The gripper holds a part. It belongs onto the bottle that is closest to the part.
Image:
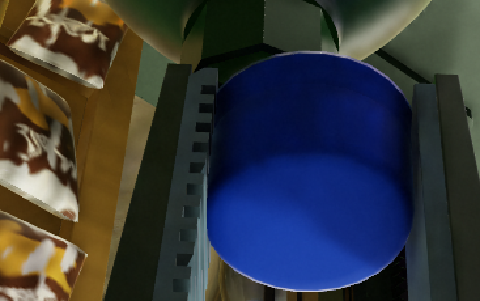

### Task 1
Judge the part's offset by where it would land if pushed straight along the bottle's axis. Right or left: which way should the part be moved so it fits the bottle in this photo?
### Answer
left
